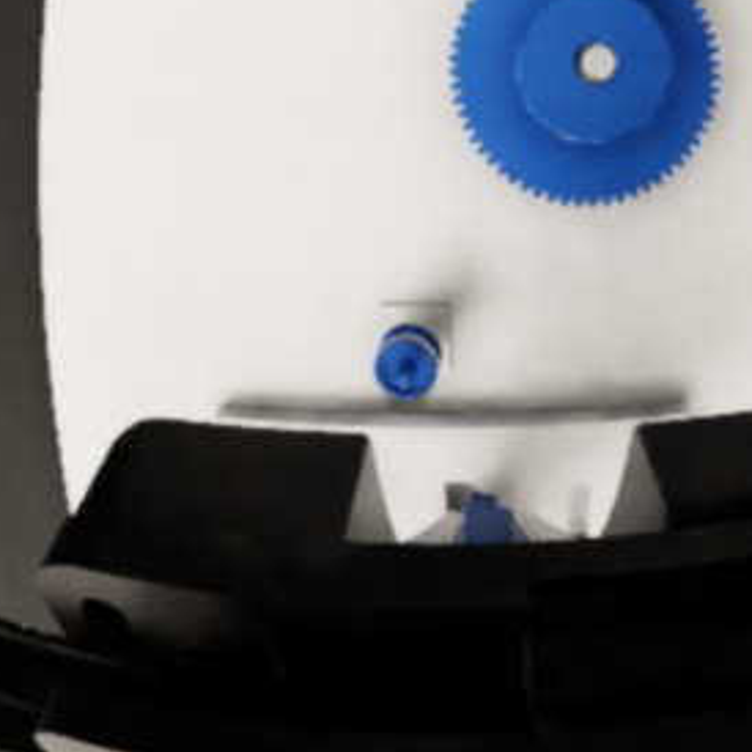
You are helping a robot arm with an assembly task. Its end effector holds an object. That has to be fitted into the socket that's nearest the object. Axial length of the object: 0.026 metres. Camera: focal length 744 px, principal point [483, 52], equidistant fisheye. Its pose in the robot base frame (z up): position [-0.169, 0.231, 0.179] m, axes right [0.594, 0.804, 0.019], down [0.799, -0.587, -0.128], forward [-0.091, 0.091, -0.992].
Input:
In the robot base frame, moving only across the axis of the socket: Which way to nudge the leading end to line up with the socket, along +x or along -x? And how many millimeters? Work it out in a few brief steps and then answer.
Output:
Move right ≈ -3.0 mm, along [0.59, 0.81, 0.00]
Move to the far side ≈ -1.6 mm, along [0.81, -0.59, 0.00]
x: -3.0 × 0.59 + -1.6 × 0.81 = -3.1 mm
Answer: -x, 3.1 mm
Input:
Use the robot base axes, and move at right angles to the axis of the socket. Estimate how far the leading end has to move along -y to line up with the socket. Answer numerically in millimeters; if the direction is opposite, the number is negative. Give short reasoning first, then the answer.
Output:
Move right ≈ -3.0 mm, along [0.59, 0.81, 0.00]
Move to the far side ≈ -1.6 mm, along [0.81, -0.59, 0.00]
y: -3.0 × 0.81 + -1.6 × -0.59 = -1.5 mm
Answer: +1.5
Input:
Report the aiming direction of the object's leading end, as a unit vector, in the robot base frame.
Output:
[-0.01, 0.01, -1.00]
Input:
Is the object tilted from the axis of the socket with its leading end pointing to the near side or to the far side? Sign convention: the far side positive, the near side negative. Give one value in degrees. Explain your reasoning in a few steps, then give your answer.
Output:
Leading end at [479, 521]
10 mm back along its center line: [480, 541]
If it were straight, that would be at [480, 541]
The difference has a component of 0.7 px to the far side
At about 3.52 px/mm, that's 0.7 / 3.52 = 0.2 mm
Its back end leans asin(0.2 / 10) = 1° that way, so its leading end points to the near side
Answer: -1
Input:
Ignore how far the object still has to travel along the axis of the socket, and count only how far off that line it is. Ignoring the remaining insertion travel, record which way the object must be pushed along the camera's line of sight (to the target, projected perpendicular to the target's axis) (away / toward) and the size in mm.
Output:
Toward, 1.6 mm
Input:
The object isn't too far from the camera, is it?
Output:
Yes, it is.
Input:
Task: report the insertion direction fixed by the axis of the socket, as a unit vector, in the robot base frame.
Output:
[0.00, 0.00, -1.00]
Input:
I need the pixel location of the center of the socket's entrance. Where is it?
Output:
[467, 515]
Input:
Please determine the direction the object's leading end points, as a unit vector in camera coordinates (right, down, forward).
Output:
[-0.02, 0.11, 0.99]
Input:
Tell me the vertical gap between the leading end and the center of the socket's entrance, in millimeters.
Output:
0.5 mm
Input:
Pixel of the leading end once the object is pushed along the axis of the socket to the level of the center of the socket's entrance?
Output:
[479, 520]
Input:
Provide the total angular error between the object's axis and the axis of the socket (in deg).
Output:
1 degree
